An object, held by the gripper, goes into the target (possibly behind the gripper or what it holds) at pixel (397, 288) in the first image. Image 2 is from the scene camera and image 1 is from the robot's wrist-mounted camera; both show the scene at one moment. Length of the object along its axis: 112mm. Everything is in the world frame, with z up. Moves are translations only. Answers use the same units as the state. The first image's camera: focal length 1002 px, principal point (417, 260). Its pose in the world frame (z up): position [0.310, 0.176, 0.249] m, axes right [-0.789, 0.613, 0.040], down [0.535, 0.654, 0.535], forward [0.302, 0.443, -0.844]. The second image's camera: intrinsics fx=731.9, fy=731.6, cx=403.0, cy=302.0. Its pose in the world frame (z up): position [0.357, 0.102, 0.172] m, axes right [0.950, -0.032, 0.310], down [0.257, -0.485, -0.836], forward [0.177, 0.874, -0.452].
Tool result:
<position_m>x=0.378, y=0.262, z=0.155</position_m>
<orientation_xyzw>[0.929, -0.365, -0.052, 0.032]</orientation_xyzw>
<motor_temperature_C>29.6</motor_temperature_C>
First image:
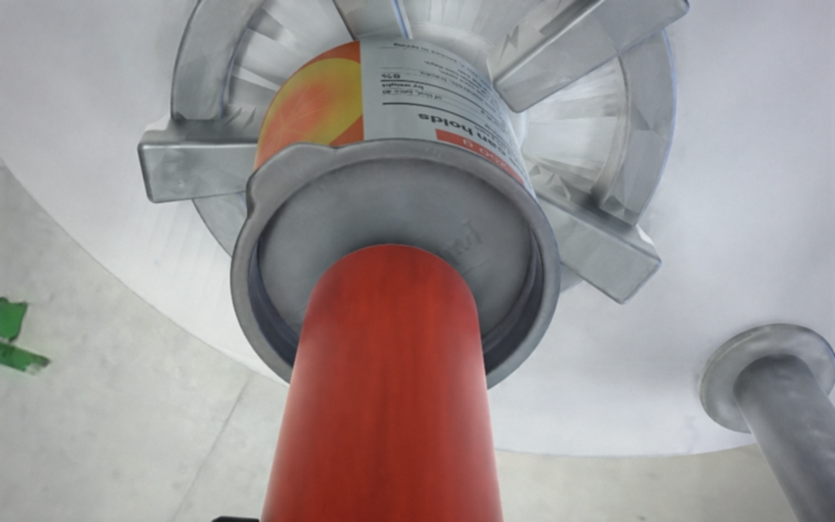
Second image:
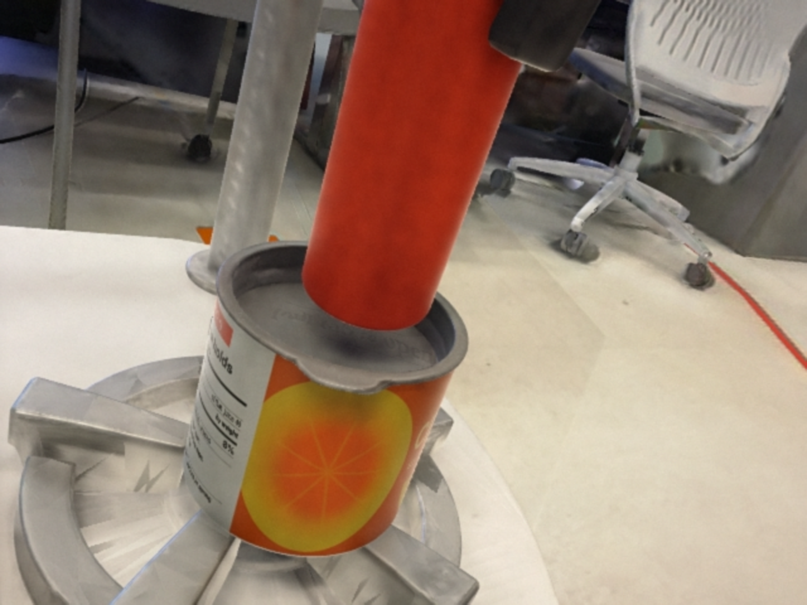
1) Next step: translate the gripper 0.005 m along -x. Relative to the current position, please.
x=-0.005, y=0.000, z=0.000

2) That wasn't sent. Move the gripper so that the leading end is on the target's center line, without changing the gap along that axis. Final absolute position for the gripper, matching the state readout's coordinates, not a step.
x=0.374, y=0.259, z=0.155
